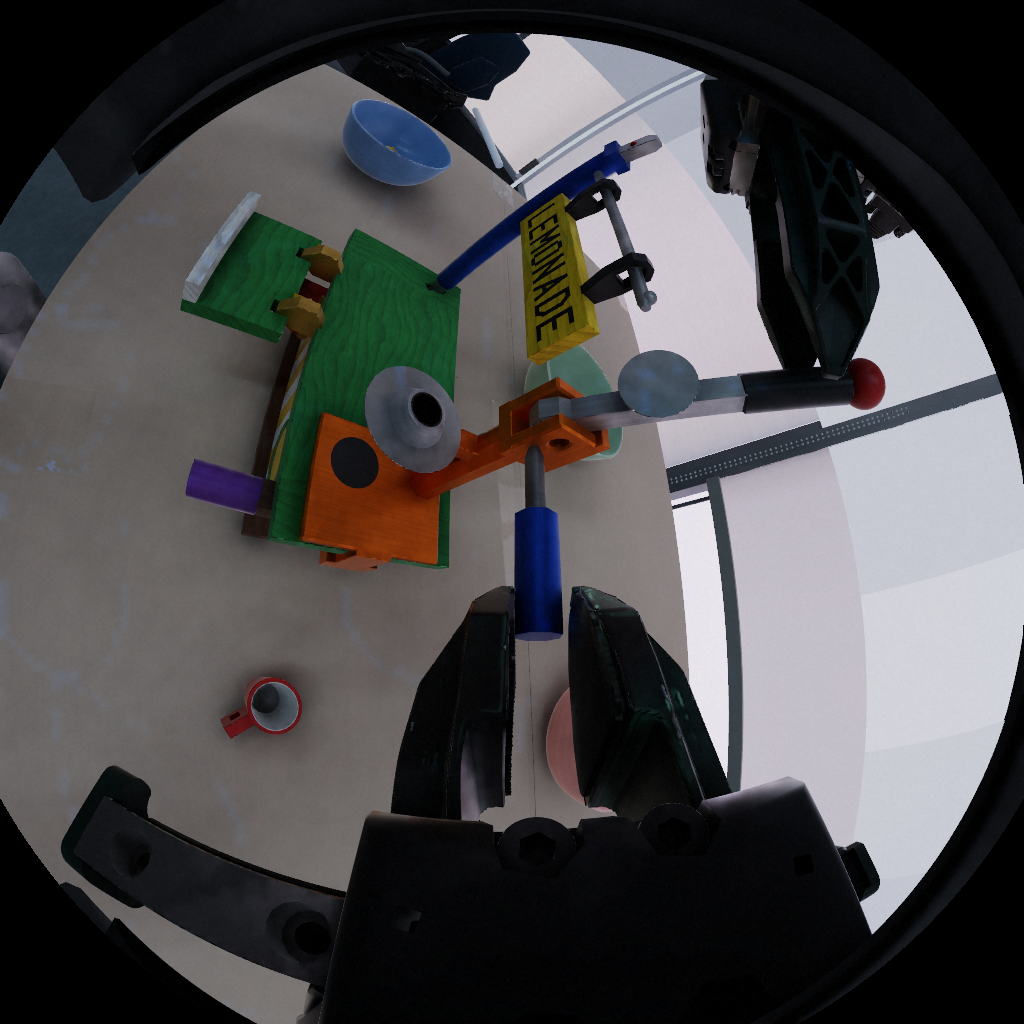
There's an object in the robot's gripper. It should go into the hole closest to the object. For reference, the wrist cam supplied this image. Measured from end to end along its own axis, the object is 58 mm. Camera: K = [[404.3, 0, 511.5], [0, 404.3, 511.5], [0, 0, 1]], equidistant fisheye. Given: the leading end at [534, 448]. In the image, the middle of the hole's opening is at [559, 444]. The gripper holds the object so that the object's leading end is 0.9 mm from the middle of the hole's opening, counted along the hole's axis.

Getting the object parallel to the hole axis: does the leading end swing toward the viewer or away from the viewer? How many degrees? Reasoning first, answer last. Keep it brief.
If it were straight, the object would be seen about 64° from end-on
It's seen about 52° from end-on
Its back end leans 64 - 52 = 12° toward the viewer, so its leading end points away from the viewer
Answer: 12° toward
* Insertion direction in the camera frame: [-0.01, -0.96, 0.30]
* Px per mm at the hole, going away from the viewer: 1.4
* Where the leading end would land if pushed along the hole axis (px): [533, 445]
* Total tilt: 12°
